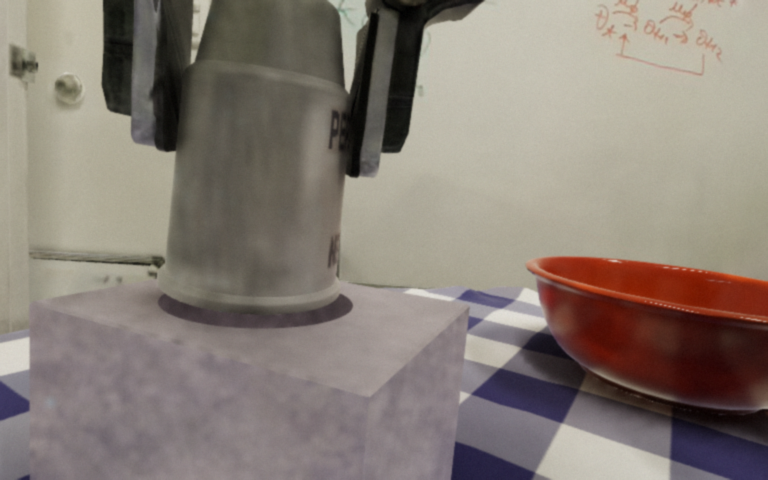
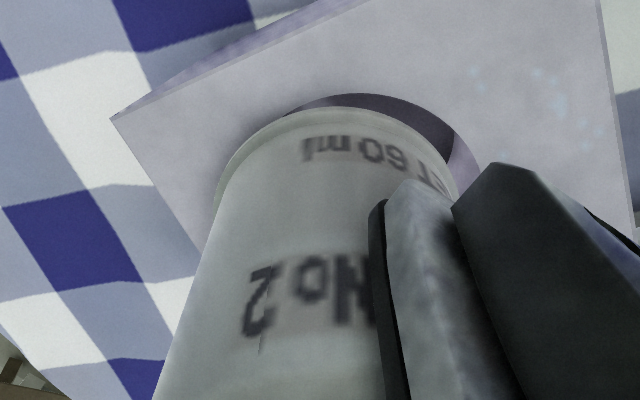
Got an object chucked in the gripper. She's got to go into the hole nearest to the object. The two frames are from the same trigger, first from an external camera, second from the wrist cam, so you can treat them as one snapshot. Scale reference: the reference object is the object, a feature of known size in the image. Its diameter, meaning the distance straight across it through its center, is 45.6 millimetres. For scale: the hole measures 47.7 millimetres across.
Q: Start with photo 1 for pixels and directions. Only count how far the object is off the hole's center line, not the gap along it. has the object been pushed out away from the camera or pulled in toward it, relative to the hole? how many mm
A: pushed out away from the camera, 3 mm
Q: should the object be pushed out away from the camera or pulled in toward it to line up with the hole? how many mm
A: pulled in toward the camera, 3 mm
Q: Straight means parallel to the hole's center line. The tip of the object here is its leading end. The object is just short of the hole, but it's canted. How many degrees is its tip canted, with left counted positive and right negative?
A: +2°
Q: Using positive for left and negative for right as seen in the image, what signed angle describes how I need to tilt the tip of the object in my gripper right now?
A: -2°
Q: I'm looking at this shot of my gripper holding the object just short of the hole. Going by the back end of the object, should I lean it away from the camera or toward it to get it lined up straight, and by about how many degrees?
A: Away from the camera, 5°
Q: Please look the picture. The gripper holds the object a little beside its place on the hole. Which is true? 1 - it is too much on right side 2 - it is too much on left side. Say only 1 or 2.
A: 2
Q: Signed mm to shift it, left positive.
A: -2 mm
